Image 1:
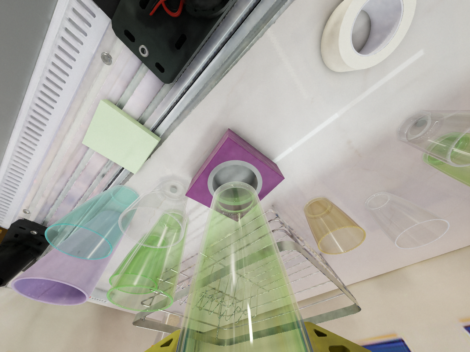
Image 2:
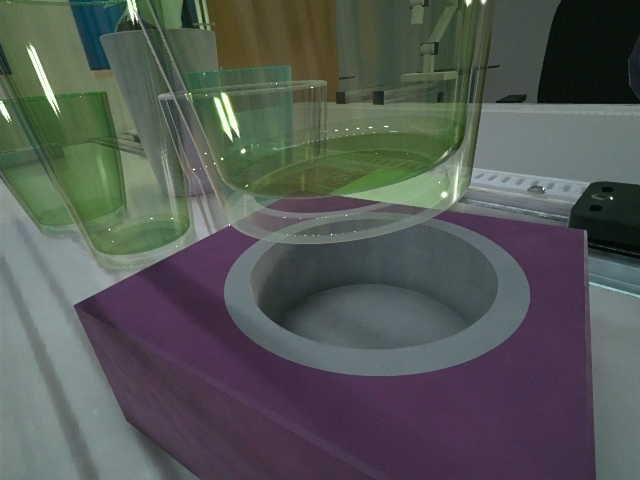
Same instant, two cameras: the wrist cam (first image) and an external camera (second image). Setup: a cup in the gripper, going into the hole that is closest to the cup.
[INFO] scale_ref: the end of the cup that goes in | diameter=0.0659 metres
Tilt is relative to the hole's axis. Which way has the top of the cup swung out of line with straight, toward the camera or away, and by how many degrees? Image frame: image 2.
Toward the camera, 2°

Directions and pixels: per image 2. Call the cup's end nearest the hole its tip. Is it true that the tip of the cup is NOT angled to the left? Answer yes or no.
yes

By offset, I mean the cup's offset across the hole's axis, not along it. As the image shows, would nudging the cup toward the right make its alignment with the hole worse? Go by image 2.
No

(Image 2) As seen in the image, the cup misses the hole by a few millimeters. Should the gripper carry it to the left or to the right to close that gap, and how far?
To the right, 6.0 mm
